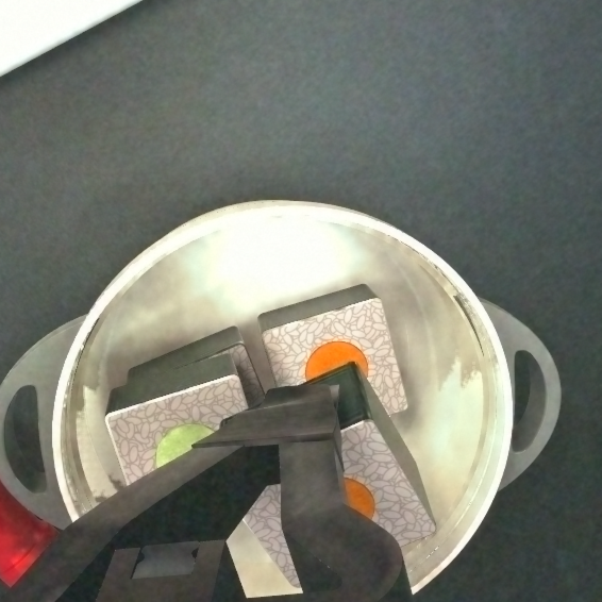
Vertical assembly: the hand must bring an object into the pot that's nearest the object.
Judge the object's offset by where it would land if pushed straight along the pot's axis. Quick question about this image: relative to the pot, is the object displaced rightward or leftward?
It's displaced rightward.
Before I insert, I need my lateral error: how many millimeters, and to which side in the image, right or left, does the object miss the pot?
6.2 mm, right
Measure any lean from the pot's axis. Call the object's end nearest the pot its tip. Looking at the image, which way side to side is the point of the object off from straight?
Right
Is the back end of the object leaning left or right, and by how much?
Left, 7°
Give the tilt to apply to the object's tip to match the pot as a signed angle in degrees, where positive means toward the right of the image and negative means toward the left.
-7°
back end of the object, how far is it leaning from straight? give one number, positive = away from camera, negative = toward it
+14°
